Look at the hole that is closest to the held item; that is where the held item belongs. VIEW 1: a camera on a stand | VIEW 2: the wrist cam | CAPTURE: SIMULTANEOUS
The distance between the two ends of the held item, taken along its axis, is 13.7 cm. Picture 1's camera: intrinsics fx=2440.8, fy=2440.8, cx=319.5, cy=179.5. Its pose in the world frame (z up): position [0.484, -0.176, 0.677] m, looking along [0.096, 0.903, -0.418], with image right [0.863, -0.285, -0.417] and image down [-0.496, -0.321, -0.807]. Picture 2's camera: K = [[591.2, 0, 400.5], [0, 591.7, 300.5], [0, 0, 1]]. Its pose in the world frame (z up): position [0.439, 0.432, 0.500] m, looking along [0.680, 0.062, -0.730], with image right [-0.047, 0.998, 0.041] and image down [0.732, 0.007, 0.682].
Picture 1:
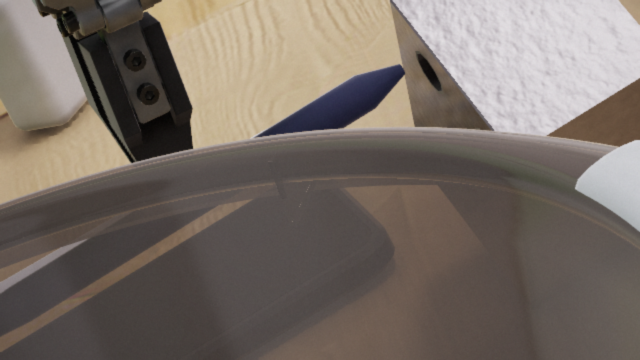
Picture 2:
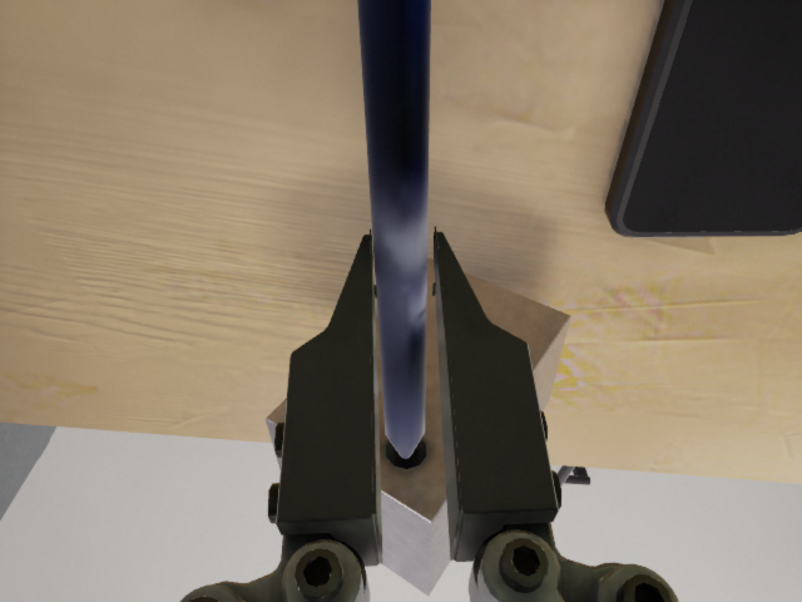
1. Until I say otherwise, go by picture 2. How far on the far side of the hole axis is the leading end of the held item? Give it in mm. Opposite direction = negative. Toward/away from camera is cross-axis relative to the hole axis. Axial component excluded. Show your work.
Picture 2: leading end at [405, 453], hole at [406, 450]
Picture 1: leading end at [402, 68], hole at [429, 72]
Let g be the gap along the axis, d the offset away from picture 2's camera, and s the offset to the right in picture 2
s ≈ -0.2 mm
In picture 2 it looks -1.0 mm out along the axis: 0.54 g + 0.84 d = -1.0
In picture 1 it looks 6.0 mm out along the axis: 0.98 g + 0.09 d + 0.19 s = 6.0
Solving: g = 6.7 mm, d = -5.5 mm
Final answer: -5.5
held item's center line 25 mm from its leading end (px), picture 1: [327, 115]
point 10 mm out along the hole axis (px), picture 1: [399, 90]
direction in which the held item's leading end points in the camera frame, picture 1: [0.84, -0.52, 0.15]
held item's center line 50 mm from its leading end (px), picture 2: [402, 330]
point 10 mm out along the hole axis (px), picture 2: [405, 430]
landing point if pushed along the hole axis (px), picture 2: [405, 466]
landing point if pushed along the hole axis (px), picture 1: [422, 56]

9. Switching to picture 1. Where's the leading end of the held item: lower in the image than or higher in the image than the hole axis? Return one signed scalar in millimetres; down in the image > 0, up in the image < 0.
-4.8

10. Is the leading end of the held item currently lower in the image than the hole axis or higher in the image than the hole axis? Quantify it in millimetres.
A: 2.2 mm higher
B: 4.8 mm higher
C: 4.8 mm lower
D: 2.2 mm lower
B
